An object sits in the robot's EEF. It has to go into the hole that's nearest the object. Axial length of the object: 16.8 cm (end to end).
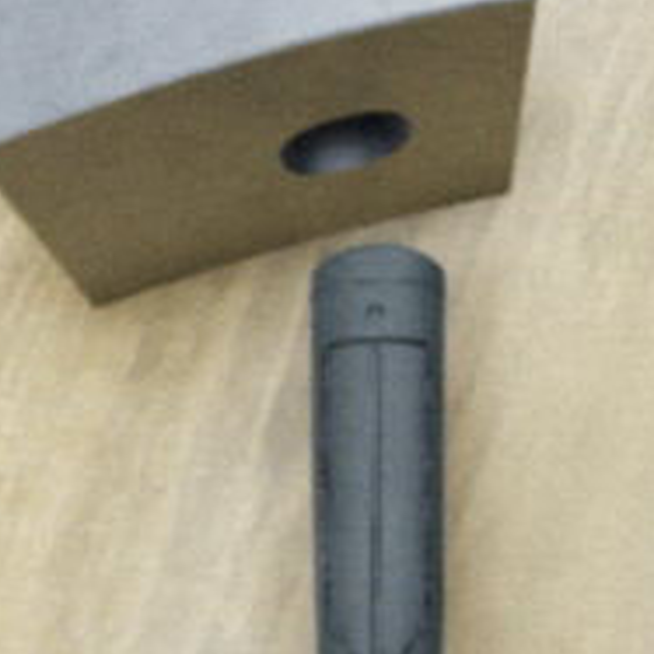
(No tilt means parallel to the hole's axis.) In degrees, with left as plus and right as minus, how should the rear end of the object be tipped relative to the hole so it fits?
-14.6°
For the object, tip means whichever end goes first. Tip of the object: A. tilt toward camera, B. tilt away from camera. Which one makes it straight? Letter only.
A
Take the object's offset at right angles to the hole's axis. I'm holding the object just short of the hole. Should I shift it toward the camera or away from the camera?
I should shift it toward the camera.
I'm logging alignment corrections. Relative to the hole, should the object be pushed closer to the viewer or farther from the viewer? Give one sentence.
It should be pushed closer to the viewer.
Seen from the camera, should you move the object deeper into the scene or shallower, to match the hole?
Shallower
